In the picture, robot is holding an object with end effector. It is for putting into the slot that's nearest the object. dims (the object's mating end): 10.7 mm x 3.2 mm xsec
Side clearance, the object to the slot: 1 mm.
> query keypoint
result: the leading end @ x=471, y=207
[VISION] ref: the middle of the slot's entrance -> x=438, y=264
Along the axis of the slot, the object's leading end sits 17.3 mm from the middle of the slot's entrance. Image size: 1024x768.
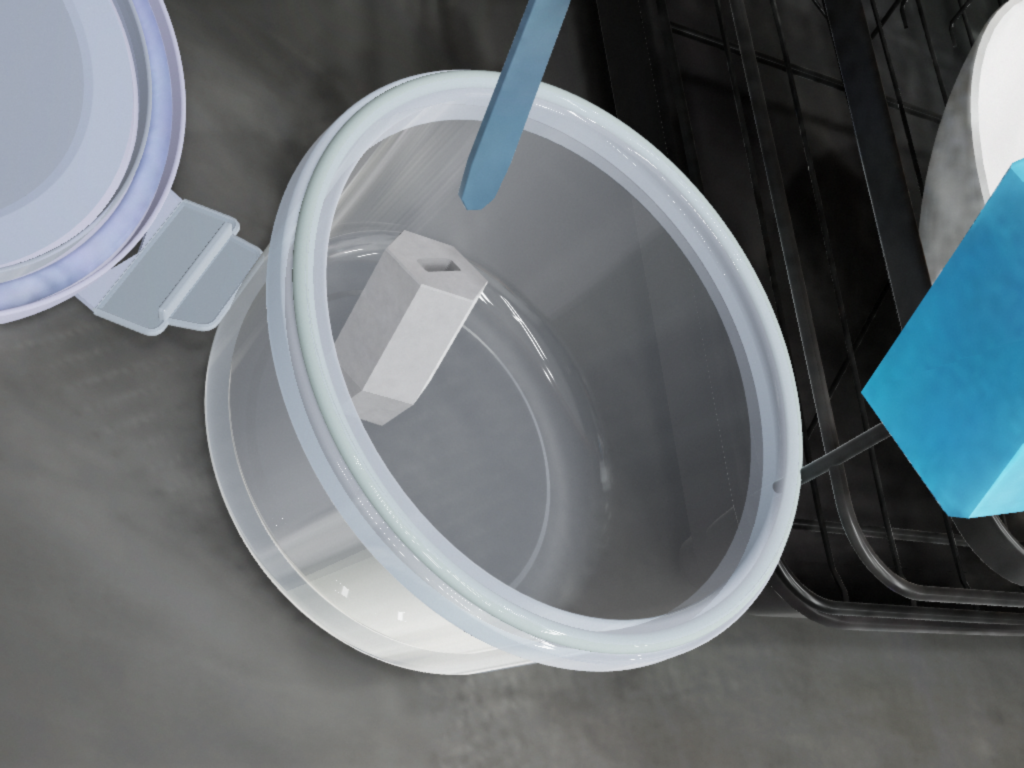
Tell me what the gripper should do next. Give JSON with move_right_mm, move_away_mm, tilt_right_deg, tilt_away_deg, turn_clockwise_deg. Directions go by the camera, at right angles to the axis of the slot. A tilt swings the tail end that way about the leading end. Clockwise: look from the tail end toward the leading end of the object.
{"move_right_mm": -0.4, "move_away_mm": 0.0, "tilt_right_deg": 9, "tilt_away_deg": 7, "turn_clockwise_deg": -14}
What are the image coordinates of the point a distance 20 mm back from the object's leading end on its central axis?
x=496, y=135
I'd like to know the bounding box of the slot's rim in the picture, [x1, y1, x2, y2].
[417, 257, 459, 271]
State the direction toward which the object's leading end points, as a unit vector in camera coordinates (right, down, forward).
[-0.30, 0.76, 0.57]
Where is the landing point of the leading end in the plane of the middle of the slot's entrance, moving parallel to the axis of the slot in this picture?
x=439, y=265
